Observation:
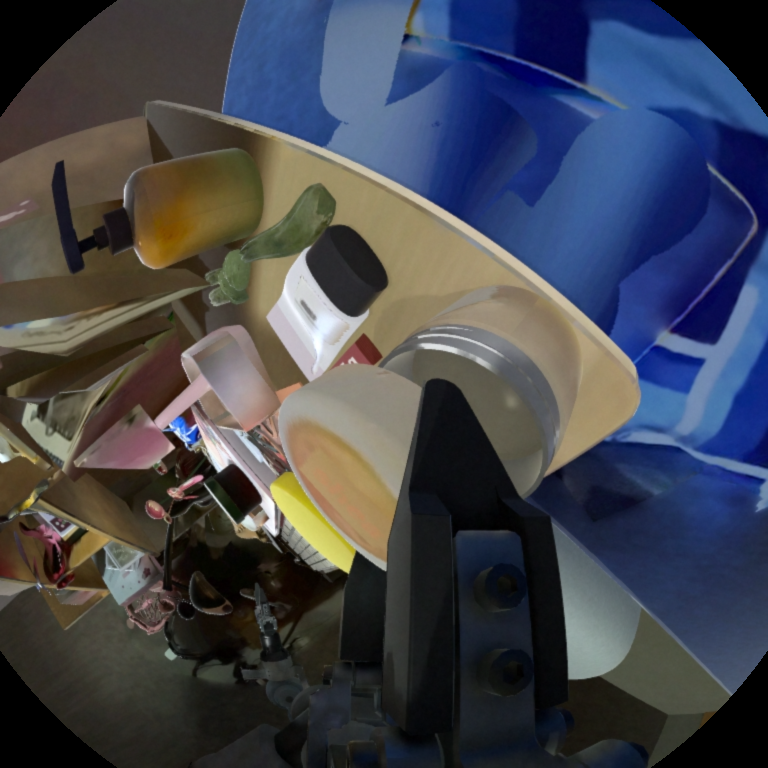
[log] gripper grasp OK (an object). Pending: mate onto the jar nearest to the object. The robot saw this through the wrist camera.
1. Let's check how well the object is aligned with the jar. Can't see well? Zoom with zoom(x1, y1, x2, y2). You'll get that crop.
zoom(220, 200, 650, 630)
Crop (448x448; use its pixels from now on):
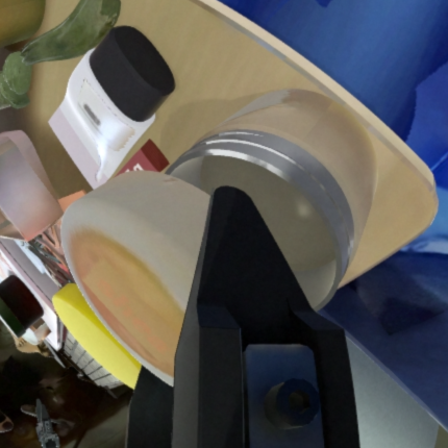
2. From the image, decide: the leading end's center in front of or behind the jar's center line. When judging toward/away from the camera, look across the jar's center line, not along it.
Behind
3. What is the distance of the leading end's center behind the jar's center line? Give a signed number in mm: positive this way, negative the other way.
6.1
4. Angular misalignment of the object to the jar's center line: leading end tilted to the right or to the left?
Right
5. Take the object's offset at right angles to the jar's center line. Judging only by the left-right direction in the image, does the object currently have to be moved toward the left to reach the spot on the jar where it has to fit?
No
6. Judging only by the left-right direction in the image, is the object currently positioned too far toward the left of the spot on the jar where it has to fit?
Yes
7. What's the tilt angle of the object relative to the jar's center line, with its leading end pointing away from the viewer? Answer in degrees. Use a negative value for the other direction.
1
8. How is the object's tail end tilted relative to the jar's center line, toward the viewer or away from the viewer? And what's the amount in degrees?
1 degree toward
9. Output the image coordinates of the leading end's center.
(183, 284)
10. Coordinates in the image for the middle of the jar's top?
(238, 247)
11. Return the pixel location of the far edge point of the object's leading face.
(153, 319)
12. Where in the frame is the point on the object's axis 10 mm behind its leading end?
(159, 306)
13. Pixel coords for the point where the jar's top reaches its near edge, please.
(295, 180)
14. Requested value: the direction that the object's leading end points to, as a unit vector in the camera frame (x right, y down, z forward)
[0.65, -0.46, 0.61]
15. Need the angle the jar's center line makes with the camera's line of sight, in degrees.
51
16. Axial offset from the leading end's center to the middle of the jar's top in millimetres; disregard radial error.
17.8 mm
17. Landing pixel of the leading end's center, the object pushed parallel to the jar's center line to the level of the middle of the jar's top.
(217, 245)
